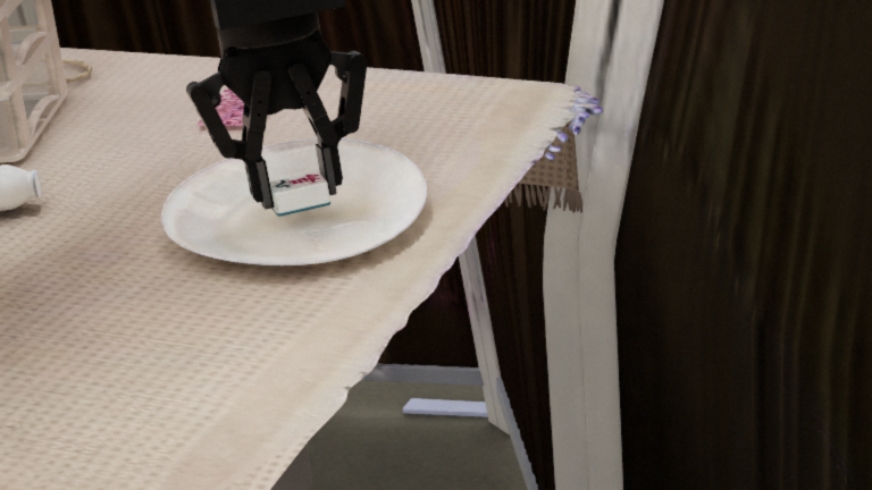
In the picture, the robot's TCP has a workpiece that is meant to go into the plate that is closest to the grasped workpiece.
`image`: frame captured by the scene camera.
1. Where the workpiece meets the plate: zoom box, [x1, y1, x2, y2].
[90, 10, 490, 410]
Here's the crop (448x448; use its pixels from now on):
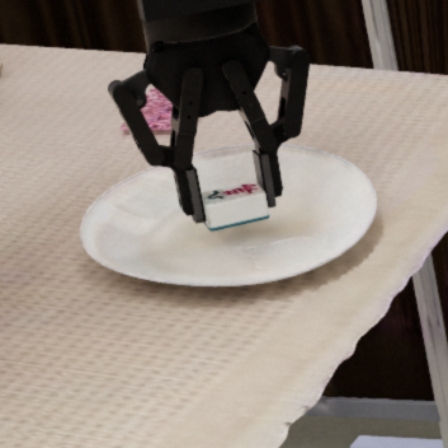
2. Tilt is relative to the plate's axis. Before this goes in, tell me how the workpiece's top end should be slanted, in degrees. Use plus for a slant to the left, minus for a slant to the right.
-3°
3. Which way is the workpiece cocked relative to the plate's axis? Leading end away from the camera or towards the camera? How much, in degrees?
towards, 7°
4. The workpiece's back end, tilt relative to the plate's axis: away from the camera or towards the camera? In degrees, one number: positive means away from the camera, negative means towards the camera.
7
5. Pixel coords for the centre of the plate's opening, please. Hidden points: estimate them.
x=233, y=226
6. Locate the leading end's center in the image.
x=235, y=218
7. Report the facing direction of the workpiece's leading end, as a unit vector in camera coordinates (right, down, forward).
[0.14, 0.93, 0.33]
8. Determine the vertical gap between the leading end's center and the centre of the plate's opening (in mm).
5.3 mm
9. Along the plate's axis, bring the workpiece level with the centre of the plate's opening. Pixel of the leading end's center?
x=236, y=225
